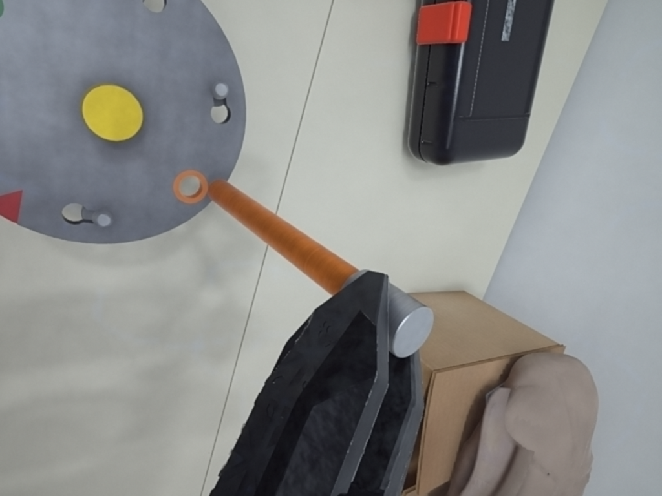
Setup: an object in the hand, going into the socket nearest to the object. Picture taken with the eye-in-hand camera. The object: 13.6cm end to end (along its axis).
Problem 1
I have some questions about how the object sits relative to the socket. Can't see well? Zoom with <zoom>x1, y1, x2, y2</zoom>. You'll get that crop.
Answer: <zoom>140, 130, 260, 250</zoom>
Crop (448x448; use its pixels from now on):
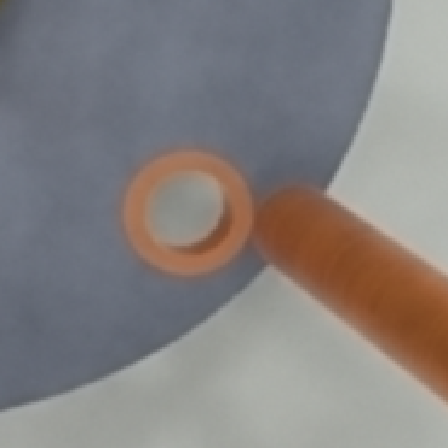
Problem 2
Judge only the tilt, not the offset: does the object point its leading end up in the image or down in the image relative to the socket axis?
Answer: Up
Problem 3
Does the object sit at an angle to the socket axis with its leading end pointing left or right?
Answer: Left
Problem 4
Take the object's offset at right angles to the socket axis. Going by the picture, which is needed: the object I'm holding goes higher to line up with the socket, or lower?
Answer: lower
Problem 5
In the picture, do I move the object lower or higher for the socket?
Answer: Move it lower in the picture.
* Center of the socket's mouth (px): (189, 213)
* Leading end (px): (285, 219)
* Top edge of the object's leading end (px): (282, 185)
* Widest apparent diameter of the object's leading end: 72 px
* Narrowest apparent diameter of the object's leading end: 67 px
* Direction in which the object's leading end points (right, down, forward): [-0.60, -0.39, 0.70]
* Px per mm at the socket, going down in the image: 6.8
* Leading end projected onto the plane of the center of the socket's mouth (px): (242, 185)
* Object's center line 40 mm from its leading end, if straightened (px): (390, 303)
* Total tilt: 7°
